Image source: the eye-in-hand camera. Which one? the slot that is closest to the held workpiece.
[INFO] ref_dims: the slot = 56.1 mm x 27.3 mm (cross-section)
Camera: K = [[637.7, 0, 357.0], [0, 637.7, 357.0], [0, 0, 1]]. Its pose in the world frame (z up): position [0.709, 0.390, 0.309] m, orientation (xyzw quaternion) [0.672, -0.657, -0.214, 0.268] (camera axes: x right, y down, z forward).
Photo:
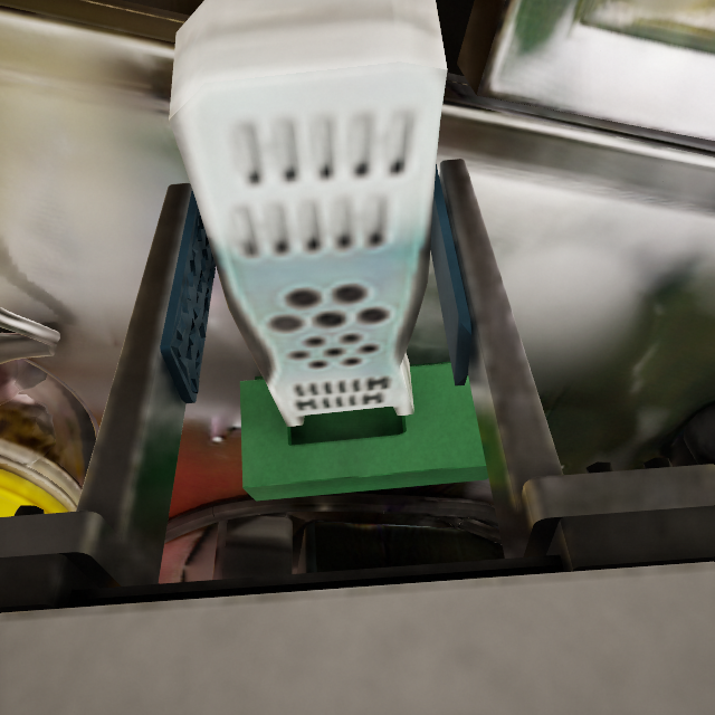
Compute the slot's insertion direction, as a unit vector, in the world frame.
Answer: [-0.87, -0.07, -0.48]
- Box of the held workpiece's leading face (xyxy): [284, 362, 415, 427]
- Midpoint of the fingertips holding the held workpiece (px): (320, 205)
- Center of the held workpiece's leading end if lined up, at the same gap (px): (344, 394)
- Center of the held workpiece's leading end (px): (348, 394)
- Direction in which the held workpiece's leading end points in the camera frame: [0.03, 0.44, 0.90]
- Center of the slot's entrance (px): (345, 412)
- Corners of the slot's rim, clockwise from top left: (285, 389), (401, 379), (408, 434), (288, 445)
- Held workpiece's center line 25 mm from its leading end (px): (346, 370)

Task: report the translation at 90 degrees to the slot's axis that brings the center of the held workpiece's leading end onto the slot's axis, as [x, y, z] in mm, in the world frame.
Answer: [-0.1, 1.8, 0.0]
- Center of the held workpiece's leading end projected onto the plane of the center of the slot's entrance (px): (349, 411)

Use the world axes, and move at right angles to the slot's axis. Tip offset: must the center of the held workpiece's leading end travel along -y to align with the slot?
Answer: No

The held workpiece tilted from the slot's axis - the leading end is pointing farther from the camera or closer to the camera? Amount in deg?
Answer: 5° closer

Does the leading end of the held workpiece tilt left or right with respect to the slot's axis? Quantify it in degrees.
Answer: 1° right

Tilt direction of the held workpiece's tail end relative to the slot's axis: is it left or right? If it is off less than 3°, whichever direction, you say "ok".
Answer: ok
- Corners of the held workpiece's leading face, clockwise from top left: (284, 373), (408, 362), (415, 416), (286, 427)
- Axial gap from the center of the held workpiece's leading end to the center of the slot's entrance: 26.9 mm
